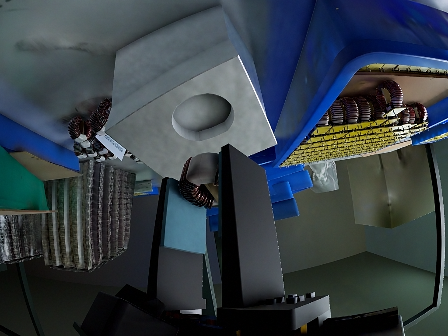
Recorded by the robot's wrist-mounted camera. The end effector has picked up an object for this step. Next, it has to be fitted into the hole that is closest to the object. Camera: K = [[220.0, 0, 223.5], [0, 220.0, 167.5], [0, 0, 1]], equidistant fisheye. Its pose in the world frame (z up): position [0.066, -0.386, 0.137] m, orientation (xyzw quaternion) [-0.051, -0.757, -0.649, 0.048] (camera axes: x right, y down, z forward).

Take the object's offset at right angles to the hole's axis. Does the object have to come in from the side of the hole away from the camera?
Yes
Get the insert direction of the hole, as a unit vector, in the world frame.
[0.05, 0.46, -0.89]
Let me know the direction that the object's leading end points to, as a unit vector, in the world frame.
[-0.21, 0.48, -0.85]
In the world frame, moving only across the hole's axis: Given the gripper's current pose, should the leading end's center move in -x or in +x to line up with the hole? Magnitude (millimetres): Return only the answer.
+x, 2.4 mm
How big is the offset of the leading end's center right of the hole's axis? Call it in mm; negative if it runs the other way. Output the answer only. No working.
+2.5
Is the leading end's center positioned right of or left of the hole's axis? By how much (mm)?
Right, 2.5 mm
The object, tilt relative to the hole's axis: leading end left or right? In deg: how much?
Right, 15°
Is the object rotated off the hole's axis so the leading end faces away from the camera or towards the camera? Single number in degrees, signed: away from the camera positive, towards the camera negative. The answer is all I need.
+2
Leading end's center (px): [216, 170]
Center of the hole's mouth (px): [203, 119]
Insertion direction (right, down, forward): [-0.17, -0.79, 0.59]
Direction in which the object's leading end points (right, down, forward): [0.10, -0.79, 0.61]
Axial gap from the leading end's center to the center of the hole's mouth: 38.8 mm
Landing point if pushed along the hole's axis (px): [207, 124]
